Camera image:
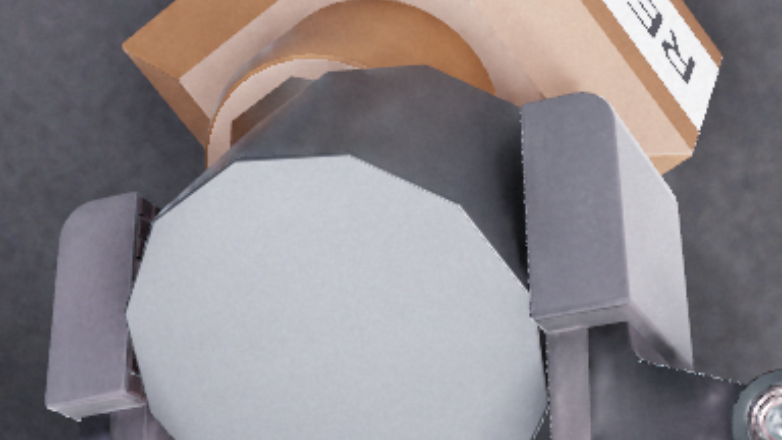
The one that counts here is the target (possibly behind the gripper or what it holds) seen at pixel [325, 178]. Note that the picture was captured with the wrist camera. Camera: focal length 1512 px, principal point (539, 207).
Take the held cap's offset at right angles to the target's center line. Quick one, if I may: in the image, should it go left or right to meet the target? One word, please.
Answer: left
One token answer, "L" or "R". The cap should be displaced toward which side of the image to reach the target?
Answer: L
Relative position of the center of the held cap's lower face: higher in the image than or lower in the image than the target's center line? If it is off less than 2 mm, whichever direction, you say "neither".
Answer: Lower
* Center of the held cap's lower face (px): (409, 244)
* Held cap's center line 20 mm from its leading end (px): (340, 346)
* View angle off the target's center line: 28.5°
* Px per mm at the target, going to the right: 10.2
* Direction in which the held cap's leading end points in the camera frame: [0.20, -0.39, 0.90]
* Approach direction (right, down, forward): [0.20, -0.37, 0.91]
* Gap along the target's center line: 3.9 mm
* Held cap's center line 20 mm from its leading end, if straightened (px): (340, 342)
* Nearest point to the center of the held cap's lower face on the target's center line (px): (311, 194)
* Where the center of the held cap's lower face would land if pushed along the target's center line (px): (421, 227)
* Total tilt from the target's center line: 1.1°
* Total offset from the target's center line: 10.1 mm
